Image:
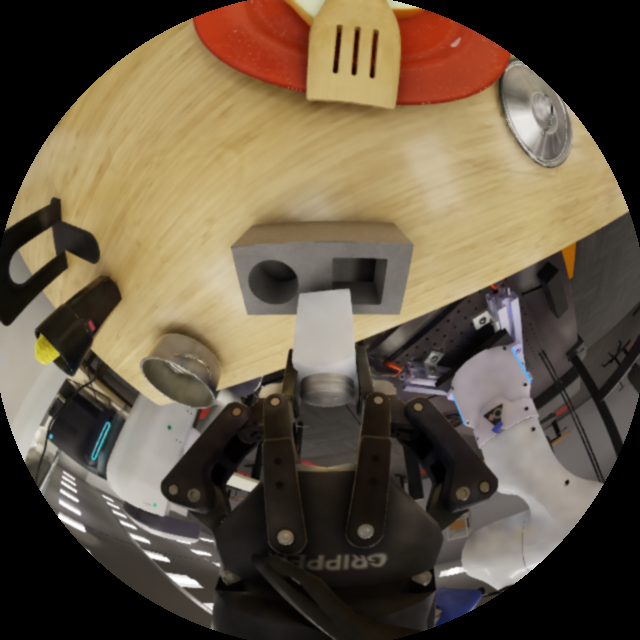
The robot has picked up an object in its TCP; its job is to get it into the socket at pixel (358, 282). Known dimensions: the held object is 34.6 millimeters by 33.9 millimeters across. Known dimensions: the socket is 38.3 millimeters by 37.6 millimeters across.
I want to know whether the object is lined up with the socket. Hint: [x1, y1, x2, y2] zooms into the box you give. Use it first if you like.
[210, 240, 440, 470]
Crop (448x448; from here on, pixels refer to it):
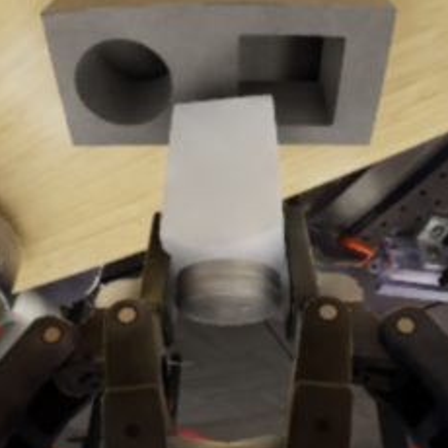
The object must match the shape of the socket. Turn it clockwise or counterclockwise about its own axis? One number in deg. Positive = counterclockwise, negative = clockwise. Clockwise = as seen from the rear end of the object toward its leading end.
-8.0
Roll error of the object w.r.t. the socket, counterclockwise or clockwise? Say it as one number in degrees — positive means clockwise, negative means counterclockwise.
-8.0
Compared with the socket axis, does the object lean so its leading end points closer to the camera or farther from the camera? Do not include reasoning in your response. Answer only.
Closer
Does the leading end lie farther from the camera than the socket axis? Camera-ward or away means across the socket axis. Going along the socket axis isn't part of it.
Yes
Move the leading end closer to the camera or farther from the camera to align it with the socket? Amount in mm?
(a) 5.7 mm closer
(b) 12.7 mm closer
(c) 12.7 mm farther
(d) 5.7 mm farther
b
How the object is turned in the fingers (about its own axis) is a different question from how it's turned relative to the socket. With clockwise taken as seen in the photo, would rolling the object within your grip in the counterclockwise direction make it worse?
Yes
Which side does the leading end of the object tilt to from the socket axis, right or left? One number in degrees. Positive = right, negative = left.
1.2
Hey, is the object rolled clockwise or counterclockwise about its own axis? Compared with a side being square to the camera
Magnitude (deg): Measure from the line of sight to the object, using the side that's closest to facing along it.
Counterclockwise, 8.3°
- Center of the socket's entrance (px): [289, 83]
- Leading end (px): [229, 132]
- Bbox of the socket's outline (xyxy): [237, 34, 346, 126]
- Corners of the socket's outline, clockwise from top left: [238, 34], [346, 36], [333, 126], [237, 125]
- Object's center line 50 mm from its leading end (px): [228, 257]
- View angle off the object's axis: 48.2°
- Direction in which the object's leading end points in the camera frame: [0.02, -0.78, 0.63]
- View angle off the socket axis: 31.1°
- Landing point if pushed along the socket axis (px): [229, 117]
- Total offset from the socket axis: 26.8 mm
